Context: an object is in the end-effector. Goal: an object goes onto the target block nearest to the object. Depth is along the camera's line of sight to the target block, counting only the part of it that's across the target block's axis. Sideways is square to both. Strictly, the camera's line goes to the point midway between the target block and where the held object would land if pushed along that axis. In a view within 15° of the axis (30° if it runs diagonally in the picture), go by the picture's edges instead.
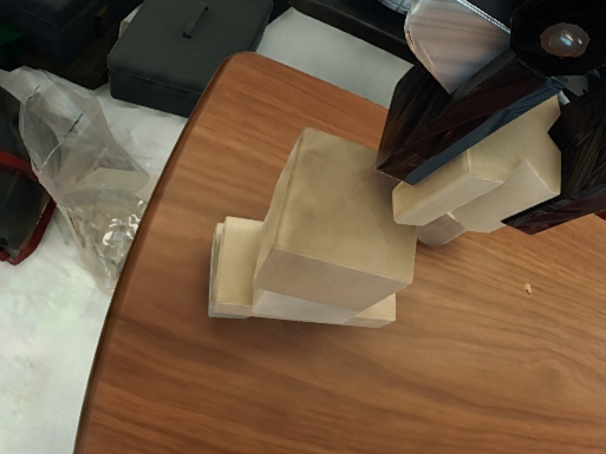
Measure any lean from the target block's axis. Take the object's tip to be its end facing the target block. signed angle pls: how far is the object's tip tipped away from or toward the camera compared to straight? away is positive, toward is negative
+2°
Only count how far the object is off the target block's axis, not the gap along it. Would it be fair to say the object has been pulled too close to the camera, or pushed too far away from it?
pushed
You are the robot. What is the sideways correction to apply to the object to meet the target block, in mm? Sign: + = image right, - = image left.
-8.2 mm
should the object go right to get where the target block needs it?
no
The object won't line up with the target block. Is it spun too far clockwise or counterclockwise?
It's spun 13° too far counterclockwise.
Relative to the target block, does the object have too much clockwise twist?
No.
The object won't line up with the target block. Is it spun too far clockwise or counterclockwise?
It's spun 13° too far counterclockwise.
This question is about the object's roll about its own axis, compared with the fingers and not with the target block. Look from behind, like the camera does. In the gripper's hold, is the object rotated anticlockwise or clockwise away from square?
It's rotated anticlockwise by 15 degrees.
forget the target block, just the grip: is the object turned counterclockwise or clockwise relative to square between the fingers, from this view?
counterclockwise
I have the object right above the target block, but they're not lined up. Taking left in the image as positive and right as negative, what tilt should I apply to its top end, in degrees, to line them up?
5°
